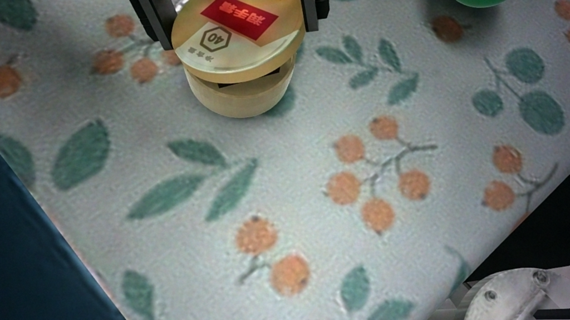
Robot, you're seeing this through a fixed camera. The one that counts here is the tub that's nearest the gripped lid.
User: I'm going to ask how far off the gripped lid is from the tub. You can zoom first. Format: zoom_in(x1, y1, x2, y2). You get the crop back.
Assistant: zoom_in(140, 0, 370, 230)
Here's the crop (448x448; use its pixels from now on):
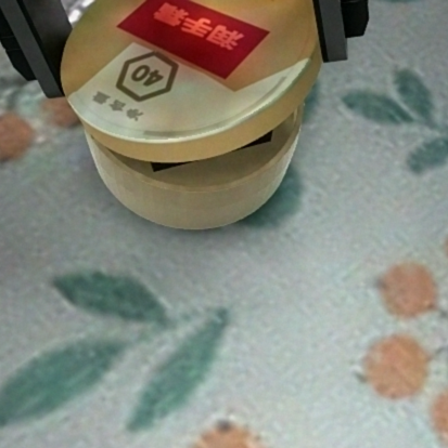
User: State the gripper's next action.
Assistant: Tilt the gripped lid's tail end 17 deg to the right and 10 deg toward the viewer, pivoting on its lower end. Then slide it straight on.
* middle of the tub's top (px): [193, 93]
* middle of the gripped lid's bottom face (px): [196, 64]
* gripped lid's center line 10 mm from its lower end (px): [187, 36]
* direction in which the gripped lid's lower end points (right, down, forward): [0.18, 0.50, 0.85]
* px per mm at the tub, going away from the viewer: 2.7
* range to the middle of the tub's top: 25.4 cm
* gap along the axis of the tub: 13.2 mm
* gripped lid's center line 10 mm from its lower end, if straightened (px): [197, 41]
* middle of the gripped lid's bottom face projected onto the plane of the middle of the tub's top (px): [196, 92]
